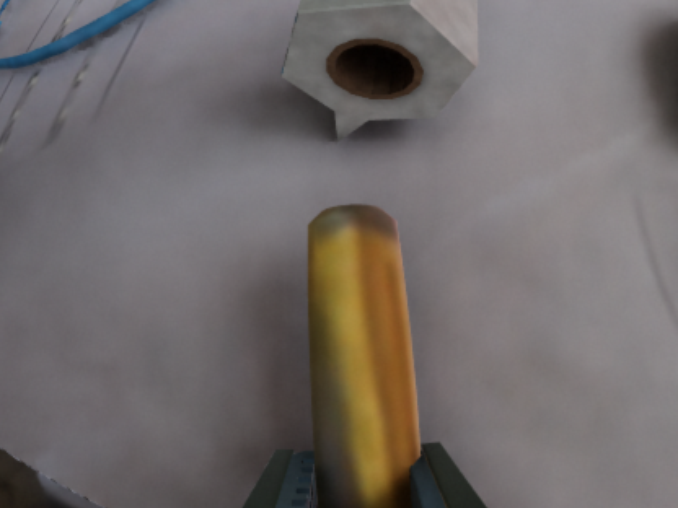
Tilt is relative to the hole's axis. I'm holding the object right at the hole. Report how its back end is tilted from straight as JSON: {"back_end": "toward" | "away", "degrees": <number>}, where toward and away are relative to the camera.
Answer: {"back_end": "away", "degrees": 9}
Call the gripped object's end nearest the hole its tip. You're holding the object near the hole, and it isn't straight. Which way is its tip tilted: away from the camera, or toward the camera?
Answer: toward
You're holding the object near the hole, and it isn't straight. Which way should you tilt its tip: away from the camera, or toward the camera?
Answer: away
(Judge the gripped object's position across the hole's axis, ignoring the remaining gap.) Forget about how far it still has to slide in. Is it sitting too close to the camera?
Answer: Yes
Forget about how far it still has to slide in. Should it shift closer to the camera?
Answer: No
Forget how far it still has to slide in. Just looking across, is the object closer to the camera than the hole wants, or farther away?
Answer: closer
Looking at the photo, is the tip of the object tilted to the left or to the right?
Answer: To the left.
